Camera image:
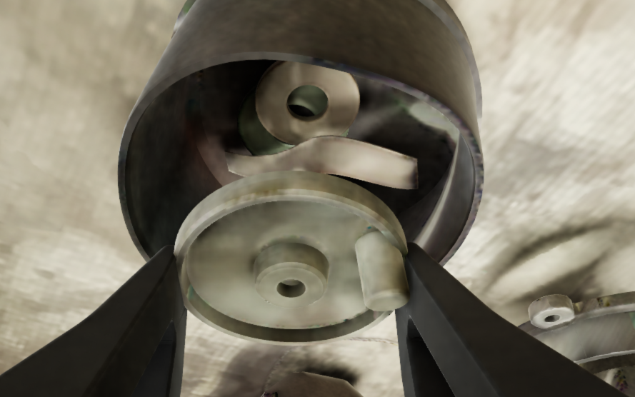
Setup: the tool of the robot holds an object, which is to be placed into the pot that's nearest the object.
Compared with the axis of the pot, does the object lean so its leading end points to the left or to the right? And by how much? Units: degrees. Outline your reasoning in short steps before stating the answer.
Leading end at (290, 256)
10 mm back along its center line: (289, 297)
If it were straight, that would be at (290, 296)
The difference has a component of 1.0 px to the left
At about 5.54 px/mm, that's 1.0 / 5.54 = 0.2 mm
Its rear end leans asin(0.2 / 10) = 1° that way, so its leading end points to the right
Answer: right, 1°
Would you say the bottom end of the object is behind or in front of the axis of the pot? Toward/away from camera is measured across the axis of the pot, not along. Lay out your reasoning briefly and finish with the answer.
Leading end at (290, 256), pot at (292, 219)
Gap along the axis ≈ 7.5 mm
Pushed straight in, it lands at (290, 229)
Its miss has a component of 10.7 px away from the viewer
Scale that way ≈ 3.69 px/mm
Offset = 10.7 / 3.69 = 2.9 mm
Answer: behind
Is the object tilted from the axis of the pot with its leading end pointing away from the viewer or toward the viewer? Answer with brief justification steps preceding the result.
If it were straight, the object would be seen about 46° from end-on
It's seen about 47° from end-on
Its rear end leans 47 - 46 = 1° away from the viewer, so its leading end points toward the viewer
Answer: toward
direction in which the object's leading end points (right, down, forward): [0.01, -0.70, 0.72]
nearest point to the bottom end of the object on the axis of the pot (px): (292, 246)
